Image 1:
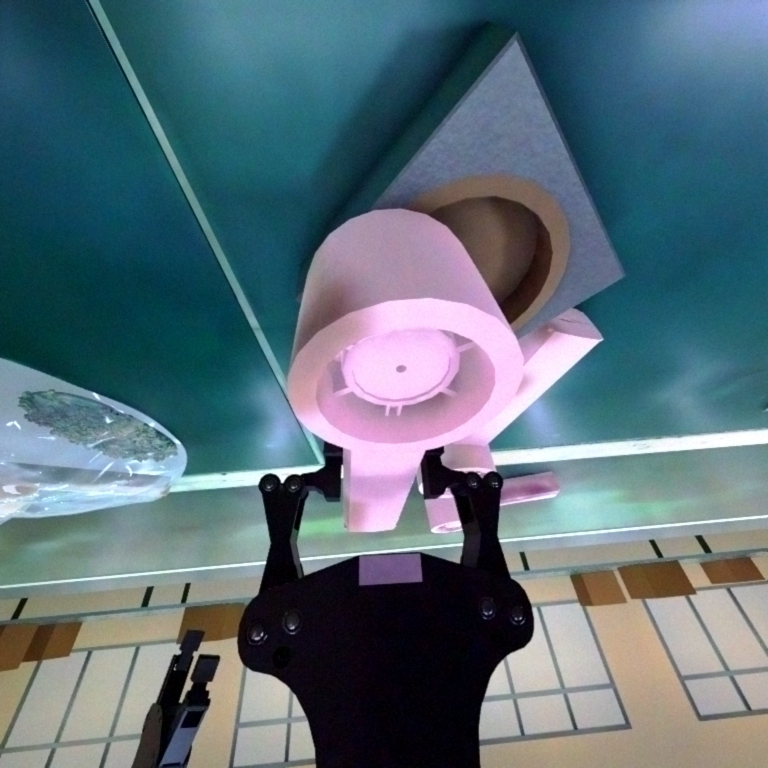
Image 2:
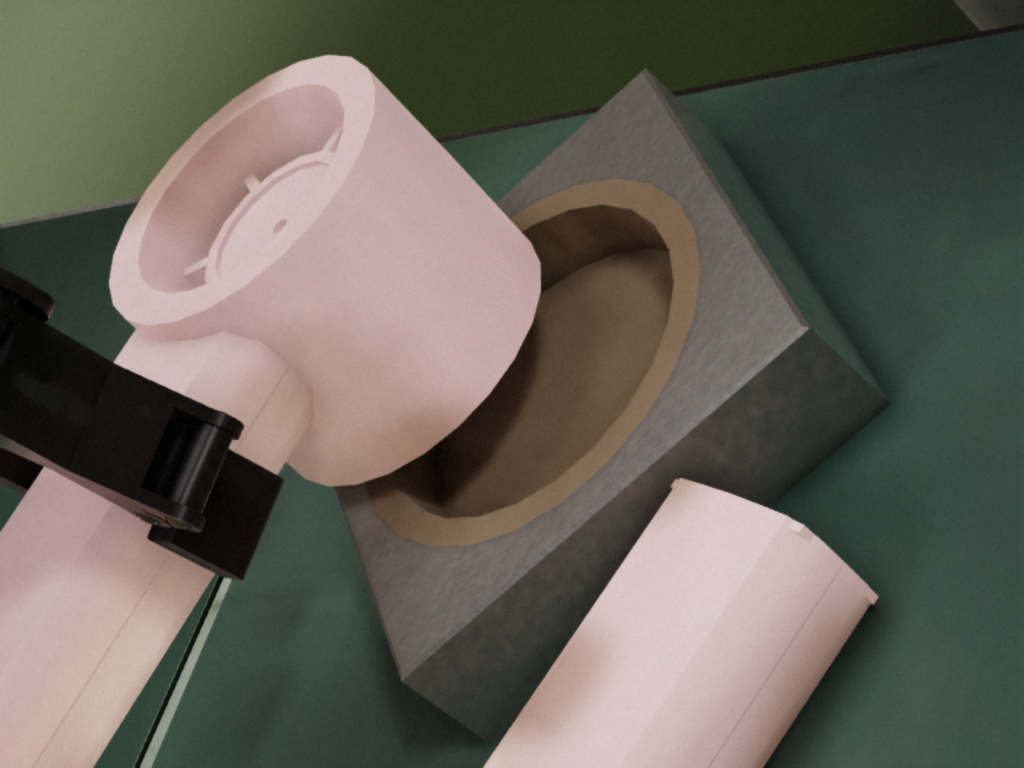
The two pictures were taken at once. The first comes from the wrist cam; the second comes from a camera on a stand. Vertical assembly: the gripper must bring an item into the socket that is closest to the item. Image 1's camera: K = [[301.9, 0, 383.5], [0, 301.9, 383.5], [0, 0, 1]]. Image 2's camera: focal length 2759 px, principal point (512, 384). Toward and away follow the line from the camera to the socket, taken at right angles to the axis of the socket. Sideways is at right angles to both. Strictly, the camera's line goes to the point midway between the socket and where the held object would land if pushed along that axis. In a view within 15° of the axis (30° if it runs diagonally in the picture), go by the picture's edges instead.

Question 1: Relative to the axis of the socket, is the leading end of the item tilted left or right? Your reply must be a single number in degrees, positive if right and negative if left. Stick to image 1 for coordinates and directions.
-1
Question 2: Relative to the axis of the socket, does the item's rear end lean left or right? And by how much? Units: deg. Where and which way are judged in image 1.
Right, 1°
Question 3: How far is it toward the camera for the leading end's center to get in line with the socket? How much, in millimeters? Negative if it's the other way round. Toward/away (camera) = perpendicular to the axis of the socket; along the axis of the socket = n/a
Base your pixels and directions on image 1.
-9.2
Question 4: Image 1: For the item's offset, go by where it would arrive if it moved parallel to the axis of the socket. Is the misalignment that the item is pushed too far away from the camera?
No
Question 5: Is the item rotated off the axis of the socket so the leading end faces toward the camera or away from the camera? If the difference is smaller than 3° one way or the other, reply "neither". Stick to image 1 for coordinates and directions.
Away
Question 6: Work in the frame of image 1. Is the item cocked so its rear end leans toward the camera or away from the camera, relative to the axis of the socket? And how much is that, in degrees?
Toward, 5°
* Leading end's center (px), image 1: (389, 297)
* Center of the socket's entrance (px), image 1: (461, 289)
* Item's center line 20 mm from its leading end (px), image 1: (395, 331)
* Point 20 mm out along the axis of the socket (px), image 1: (474, 325)
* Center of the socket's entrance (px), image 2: (525, 358)
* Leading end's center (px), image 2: (410, 353)
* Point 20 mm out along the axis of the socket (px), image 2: (452, 296)
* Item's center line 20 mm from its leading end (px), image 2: (341, 286)
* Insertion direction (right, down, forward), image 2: [0.63, 0.53, 0.57]
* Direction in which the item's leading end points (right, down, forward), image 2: [0.60, 0.60, 0.53]
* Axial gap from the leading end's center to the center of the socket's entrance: 3.4 mm
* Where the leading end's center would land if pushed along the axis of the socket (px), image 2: (422, 363)
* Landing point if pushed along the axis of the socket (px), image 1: (388, 291)
